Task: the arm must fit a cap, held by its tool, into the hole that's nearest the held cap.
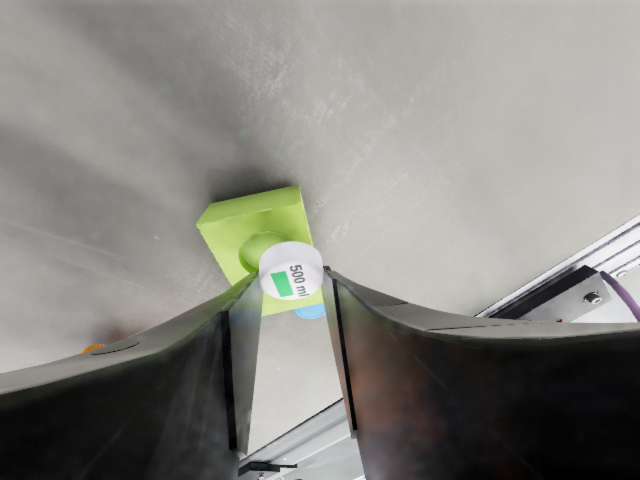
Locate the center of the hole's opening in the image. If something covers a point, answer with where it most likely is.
[269, 256]
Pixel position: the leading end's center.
[291, 264]
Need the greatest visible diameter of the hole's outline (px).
61 px
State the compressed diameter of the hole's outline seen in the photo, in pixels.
47 px
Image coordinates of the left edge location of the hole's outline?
[238, 256]
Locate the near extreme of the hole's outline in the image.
[269, 231]
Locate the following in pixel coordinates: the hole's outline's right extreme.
[299, 257]
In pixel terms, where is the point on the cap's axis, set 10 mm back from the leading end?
[292, 279]
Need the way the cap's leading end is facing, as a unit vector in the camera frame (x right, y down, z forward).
[-0.13, -0.66, 0.74]
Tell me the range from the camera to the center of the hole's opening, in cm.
13.2 cm
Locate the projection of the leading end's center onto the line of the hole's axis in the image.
[267, 274]
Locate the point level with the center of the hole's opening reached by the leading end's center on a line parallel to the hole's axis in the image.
[290, 247]
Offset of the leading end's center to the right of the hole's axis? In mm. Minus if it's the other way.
+12.1
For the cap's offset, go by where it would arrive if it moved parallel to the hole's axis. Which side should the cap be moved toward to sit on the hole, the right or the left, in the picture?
left
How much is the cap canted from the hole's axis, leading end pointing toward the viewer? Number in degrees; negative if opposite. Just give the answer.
+8
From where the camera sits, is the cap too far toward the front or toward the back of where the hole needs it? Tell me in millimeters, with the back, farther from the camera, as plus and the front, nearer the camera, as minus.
-7.4 mm
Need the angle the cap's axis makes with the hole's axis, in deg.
8 deg
